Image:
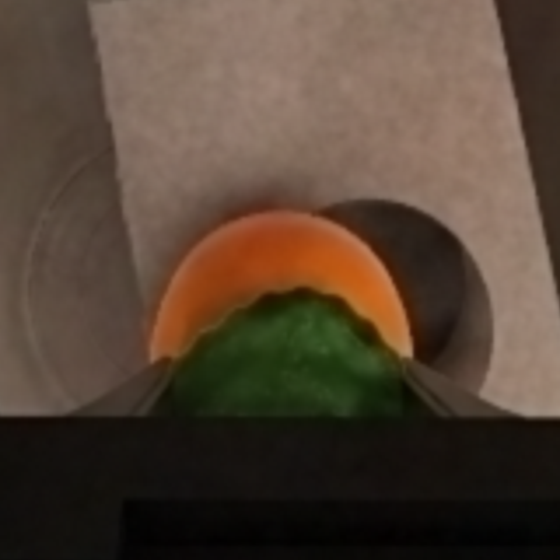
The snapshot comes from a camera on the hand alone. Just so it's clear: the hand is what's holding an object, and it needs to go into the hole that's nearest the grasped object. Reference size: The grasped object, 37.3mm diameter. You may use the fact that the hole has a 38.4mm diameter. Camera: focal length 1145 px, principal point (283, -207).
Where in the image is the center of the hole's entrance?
(369, 328)
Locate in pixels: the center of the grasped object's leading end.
(281, 335)
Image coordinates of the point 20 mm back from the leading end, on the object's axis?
(281, 378)
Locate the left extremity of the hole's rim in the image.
(244, 347)
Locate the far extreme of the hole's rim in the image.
(388, 460)
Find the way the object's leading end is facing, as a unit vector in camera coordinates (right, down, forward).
[0.00, 0.18, 0.98]
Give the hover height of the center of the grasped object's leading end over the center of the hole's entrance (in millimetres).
1.4
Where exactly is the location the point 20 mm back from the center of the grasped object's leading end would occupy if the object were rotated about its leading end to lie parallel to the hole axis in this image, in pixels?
(283, 387)
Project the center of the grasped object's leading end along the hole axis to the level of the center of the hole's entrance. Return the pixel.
(281, 332)
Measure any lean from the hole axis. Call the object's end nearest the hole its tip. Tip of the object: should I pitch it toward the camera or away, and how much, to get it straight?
Toward, 3°
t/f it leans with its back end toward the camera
true
